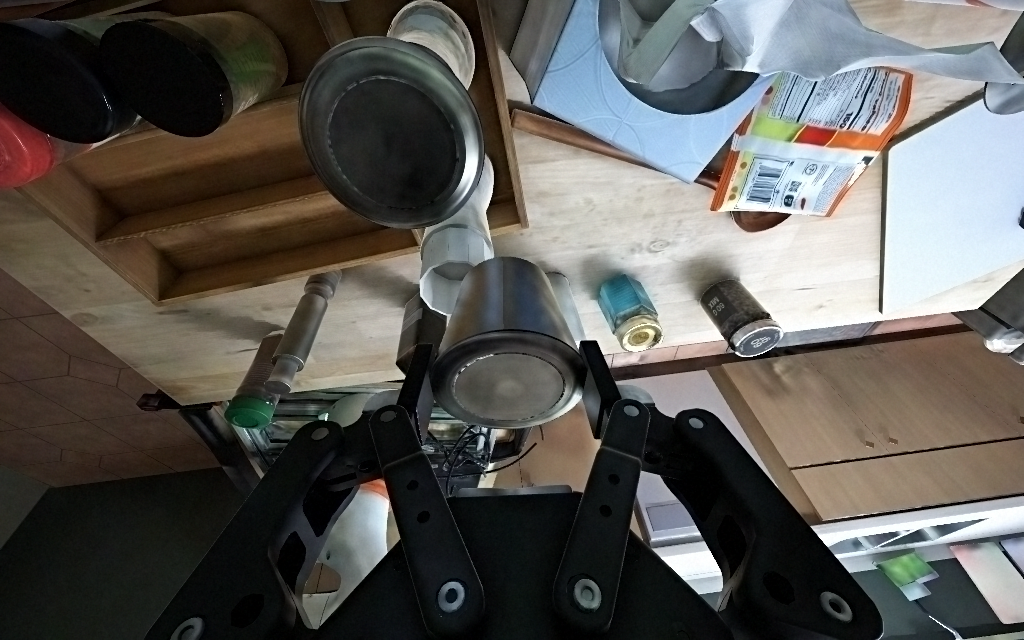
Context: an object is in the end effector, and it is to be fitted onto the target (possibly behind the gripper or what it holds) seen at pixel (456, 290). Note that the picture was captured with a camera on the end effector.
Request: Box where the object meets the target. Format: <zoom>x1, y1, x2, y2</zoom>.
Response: <zoom>360, 190, 620, 450</zoom>
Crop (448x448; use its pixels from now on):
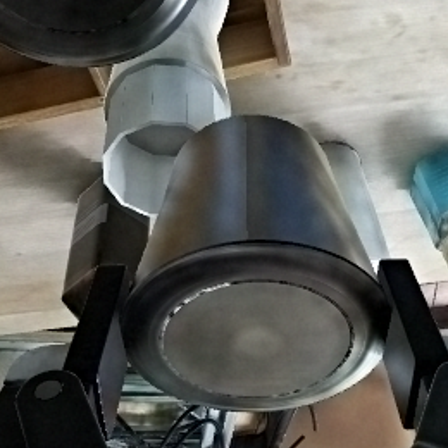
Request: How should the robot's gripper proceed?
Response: Tilt the object's tail end 4 degrees to the right, pivoting on its leading end. Shift the object 26.8 mm to the left and 12.0 mm further from the camera. Then slide it straight on.
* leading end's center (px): [251, 180]
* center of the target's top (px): [166, 172]
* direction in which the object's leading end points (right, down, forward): [-0.03, -0.68, 0.73]
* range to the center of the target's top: 21.6 cm
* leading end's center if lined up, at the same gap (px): [165, 213]
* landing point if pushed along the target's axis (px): [246, 141]
